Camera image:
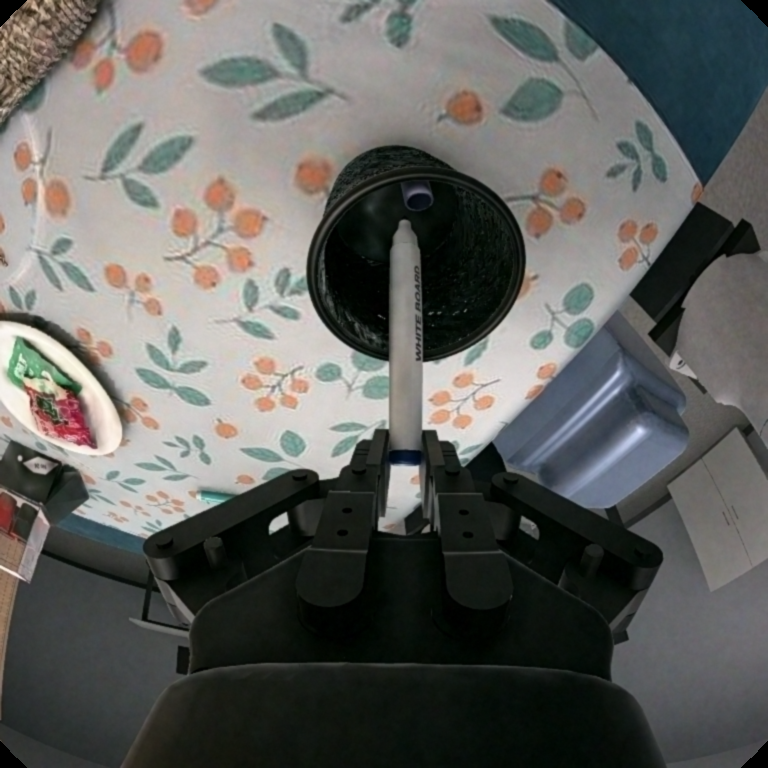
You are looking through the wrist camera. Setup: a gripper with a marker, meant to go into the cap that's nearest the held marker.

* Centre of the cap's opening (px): (419, 201)
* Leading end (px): (404, 215)
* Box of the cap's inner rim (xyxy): [407, 193, 431, 209]
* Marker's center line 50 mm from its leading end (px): (405, 290)
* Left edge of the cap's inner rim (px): (406, 204)
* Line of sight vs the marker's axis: 45.9°
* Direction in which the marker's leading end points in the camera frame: [0.02, -0.95, 0.30]
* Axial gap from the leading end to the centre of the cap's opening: 3 mm
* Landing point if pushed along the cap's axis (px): (403, 211)
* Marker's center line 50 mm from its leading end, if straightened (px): (418, 293)
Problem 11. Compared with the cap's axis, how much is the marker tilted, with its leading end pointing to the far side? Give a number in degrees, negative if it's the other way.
+5.8
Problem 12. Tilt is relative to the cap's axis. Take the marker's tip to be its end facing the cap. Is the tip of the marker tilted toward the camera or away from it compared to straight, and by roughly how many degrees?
Away from the camera, 5.8°
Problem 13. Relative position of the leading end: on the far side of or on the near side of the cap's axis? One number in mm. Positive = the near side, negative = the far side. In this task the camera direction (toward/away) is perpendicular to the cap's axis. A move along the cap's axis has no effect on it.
-6
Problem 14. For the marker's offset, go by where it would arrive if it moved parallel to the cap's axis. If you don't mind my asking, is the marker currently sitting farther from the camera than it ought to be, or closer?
farther
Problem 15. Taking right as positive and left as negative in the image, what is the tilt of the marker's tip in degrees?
6.9°
